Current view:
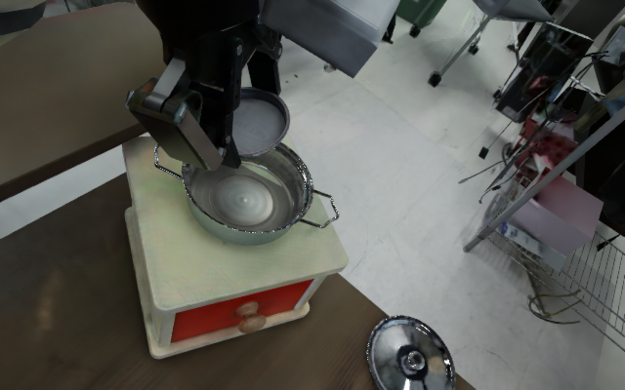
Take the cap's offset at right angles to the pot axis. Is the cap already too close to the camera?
No
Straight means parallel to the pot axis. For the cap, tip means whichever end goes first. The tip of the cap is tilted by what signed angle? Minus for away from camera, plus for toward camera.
-12°
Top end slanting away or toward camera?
toward
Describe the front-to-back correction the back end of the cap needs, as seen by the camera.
Leaning away from the camera
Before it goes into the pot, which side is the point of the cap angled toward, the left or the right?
It's angled toward the right.
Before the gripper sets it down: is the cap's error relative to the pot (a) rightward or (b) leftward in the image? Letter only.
b
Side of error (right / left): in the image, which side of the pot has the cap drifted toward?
Left
